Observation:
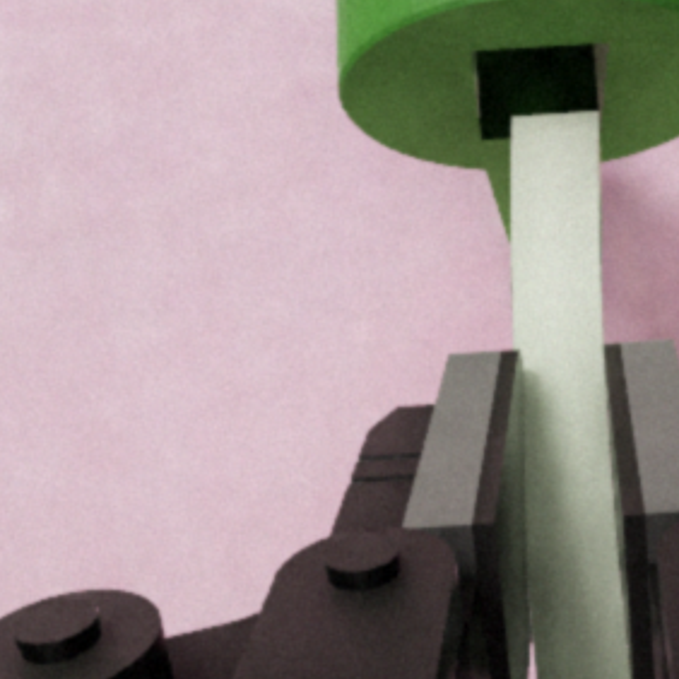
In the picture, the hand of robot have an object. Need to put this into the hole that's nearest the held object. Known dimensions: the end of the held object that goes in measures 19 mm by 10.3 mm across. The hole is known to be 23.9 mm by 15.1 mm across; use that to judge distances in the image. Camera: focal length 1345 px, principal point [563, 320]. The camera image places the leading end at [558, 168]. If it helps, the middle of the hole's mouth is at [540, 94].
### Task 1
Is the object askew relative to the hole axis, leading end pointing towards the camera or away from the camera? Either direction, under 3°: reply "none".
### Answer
Away
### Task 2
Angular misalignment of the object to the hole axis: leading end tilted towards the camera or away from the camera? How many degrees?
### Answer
18° away
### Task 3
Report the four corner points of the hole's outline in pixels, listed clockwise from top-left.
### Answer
[470, 51], [608, 42], [600, 132], [481, 140]
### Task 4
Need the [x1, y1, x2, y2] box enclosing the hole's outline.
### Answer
[470, 42, 608, 140]
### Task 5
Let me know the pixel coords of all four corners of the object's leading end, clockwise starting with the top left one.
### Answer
[510, 116], [598, 110], [602, 216], [522, 221]
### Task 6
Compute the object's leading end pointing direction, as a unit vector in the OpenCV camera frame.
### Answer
[-0.05, -0.83, 0.55]
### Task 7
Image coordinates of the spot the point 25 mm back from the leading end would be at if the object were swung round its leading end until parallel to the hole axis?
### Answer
[574, 375]
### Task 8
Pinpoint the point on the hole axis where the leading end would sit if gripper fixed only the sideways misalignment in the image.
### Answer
[545, 164]
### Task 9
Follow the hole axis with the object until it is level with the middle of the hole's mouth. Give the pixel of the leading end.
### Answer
[553, 100]
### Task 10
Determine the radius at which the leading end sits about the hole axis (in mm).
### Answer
2.3
